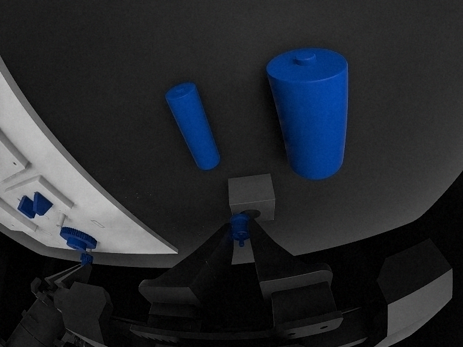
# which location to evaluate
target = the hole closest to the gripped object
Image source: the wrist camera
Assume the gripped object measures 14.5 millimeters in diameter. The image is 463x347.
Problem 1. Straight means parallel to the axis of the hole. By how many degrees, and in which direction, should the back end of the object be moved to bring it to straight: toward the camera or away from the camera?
8°, away from the camera
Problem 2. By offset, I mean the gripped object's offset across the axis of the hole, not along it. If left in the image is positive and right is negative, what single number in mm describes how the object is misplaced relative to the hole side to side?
+7.5 mm
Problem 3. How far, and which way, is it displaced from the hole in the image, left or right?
7.5 mm left
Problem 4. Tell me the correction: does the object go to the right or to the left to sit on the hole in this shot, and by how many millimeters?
To the right, 7.5 millimeters
